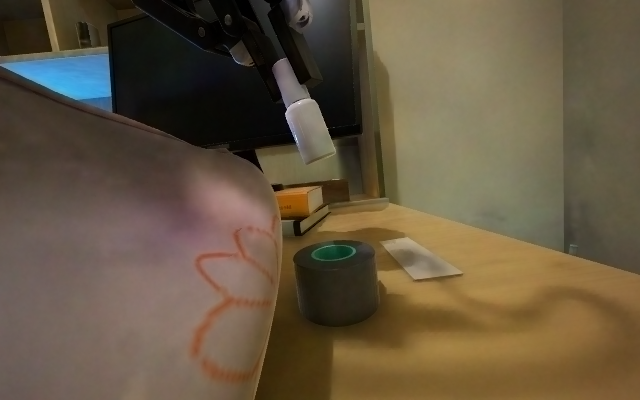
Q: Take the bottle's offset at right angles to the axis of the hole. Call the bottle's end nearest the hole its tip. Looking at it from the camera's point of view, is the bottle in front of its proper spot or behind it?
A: front

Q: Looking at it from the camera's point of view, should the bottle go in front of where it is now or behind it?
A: behind

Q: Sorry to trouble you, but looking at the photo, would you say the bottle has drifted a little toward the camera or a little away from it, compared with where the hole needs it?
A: toward

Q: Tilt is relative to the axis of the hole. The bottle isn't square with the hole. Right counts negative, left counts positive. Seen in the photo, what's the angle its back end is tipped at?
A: 15°

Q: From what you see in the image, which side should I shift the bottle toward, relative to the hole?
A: The right

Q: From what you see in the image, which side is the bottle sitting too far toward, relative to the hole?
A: The left

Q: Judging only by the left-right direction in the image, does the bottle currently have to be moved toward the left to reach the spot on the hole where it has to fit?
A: No
